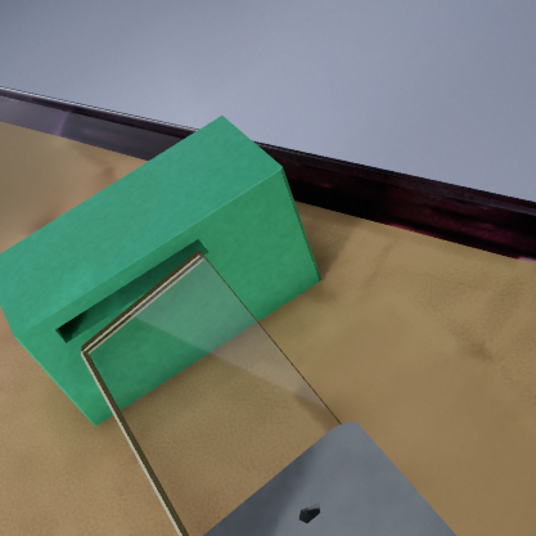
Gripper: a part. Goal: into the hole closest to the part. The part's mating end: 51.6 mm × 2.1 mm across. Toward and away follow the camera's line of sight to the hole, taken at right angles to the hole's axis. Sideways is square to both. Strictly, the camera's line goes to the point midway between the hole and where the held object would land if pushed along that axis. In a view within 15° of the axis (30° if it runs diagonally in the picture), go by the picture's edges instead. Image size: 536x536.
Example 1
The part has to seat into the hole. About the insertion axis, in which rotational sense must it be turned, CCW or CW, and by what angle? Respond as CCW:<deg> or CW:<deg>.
CW:10.6
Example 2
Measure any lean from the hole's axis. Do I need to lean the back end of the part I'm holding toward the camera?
Yes.
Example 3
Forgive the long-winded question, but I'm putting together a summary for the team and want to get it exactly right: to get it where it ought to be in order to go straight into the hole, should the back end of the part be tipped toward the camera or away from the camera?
Toward
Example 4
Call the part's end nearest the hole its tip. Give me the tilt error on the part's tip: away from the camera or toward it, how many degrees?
Toward the camera, 6.2°
